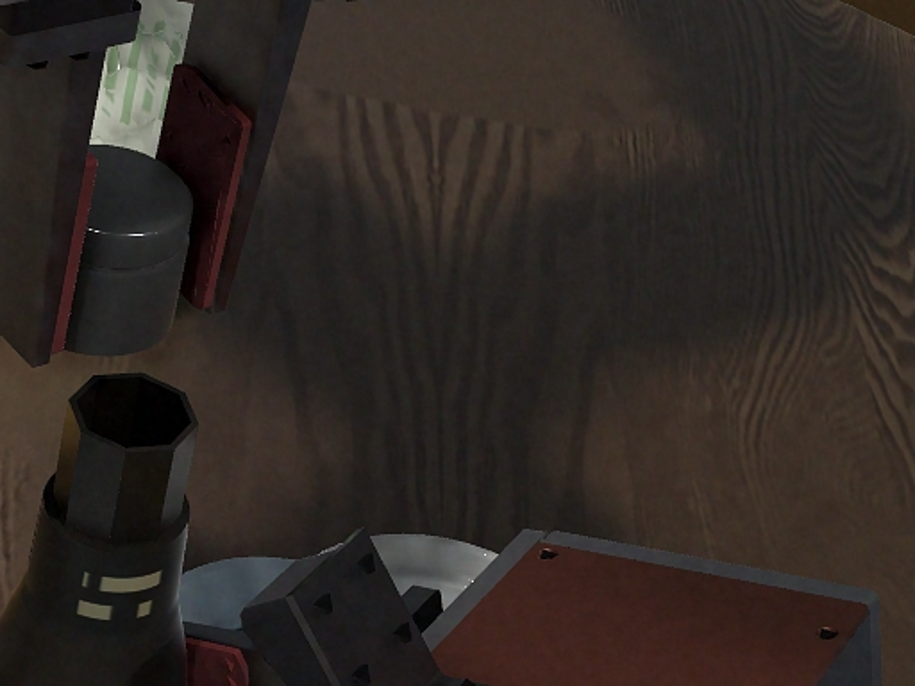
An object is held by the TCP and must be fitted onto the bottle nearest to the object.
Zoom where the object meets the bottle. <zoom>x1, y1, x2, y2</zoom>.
<zoom>0, 40, 520, 560</zoom>
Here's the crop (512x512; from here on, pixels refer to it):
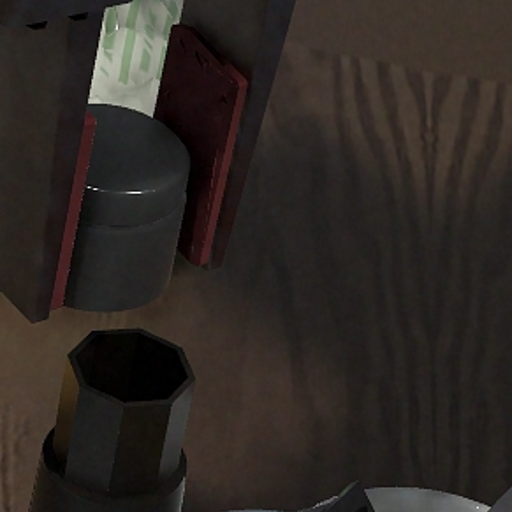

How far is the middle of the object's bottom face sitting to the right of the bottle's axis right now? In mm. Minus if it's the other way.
-11

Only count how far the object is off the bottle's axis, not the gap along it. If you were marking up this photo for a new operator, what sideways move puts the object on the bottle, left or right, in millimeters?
Right, 11 mm

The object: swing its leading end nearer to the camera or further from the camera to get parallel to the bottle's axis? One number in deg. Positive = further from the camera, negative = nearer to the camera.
0

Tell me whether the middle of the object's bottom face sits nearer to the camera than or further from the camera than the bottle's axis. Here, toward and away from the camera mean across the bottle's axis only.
nearer

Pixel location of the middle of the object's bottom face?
[89, 261]

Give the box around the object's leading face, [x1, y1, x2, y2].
[7, 213, 170, 312]

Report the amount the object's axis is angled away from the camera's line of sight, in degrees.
54

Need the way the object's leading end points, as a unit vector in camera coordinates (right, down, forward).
[-0.22, 0.79, 0.57]

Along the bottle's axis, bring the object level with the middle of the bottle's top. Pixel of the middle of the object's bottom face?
[69, 384]

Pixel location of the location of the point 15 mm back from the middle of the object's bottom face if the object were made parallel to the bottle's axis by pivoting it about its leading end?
[100, 197]
